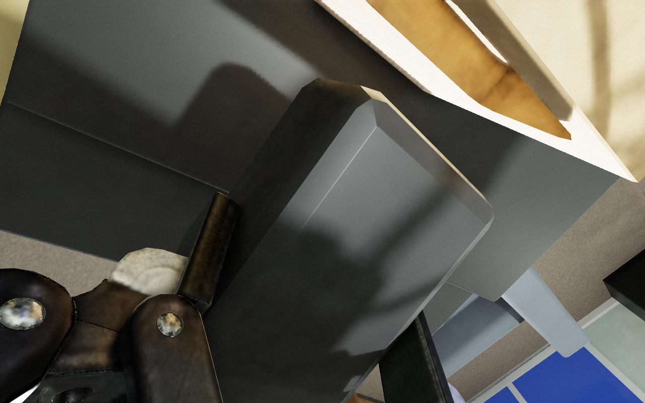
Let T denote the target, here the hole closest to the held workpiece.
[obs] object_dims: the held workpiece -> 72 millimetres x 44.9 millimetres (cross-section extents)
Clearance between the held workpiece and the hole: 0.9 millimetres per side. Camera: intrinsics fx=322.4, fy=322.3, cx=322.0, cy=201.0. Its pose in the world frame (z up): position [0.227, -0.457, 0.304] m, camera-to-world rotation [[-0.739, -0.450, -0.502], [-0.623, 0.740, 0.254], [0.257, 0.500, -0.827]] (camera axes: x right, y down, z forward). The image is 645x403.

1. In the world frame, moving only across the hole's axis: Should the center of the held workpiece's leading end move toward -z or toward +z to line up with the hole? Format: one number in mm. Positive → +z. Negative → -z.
-0.6
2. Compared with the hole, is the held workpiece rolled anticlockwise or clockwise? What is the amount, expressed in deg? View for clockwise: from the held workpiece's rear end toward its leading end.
0.1 deg clockwise
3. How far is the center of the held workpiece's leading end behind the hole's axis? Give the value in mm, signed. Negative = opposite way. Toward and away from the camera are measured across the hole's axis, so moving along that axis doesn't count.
-0.4
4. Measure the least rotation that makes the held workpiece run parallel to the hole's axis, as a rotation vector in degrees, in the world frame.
[-9, -1, 7]
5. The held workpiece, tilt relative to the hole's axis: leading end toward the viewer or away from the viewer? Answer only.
away
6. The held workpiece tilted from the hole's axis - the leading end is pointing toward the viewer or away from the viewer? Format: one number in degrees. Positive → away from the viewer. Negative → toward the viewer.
+11.0
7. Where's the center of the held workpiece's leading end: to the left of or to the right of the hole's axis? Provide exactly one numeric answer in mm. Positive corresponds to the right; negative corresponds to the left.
+0.5
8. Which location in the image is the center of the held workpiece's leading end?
(410,140)
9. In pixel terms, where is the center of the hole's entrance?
(464,65)
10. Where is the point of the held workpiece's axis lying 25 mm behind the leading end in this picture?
(365,200)
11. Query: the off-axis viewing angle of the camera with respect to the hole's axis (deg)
76.9
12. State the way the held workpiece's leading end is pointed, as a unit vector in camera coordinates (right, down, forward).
[0.59, -0.80, -0.12]
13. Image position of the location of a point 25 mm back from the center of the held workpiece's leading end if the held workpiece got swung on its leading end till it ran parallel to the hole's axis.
(366,198)
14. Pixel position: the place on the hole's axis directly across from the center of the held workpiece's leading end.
(409,139)
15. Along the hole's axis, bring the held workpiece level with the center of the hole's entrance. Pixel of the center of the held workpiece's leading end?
(466,66)
